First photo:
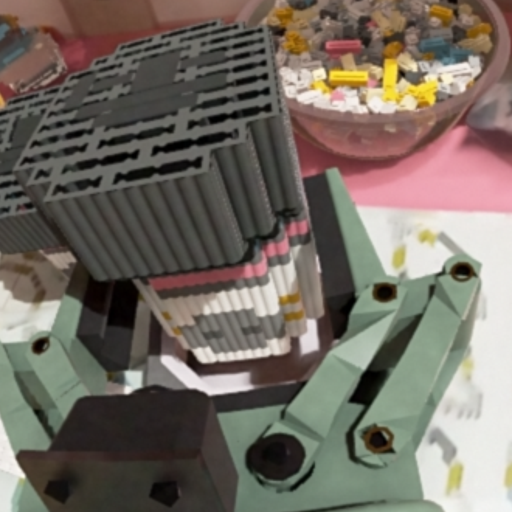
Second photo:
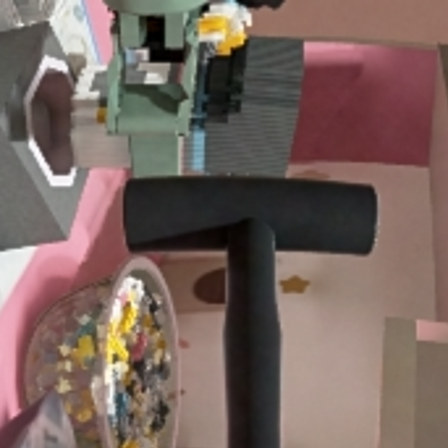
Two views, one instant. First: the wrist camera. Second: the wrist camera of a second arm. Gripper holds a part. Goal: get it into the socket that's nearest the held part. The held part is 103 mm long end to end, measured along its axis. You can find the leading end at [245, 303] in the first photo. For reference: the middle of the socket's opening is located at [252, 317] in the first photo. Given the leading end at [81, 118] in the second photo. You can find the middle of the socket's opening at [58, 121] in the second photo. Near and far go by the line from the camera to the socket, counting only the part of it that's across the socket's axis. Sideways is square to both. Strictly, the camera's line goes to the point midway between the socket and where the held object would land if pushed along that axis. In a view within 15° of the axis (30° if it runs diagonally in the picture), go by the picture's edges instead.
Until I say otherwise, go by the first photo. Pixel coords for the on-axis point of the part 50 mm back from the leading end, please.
[210, 213]

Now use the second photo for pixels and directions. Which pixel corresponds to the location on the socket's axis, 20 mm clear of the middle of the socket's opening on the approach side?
[95, 115]

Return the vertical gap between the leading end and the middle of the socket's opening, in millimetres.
12.3 mm

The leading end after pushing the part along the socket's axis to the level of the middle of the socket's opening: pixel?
[59, 122]

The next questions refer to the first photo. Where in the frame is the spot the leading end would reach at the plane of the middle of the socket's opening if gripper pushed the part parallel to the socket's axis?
[250, 315]

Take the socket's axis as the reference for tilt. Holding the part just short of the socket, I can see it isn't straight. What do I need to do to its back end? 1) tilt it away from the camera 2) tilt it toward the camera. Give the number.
2

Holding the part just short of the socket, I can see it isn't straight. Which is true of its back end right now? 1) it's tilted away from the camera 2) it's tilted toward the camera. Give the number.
1

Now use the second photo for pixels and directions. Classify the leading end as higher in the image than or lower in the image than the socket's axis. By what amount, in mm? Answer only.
lower, 0.4 mm
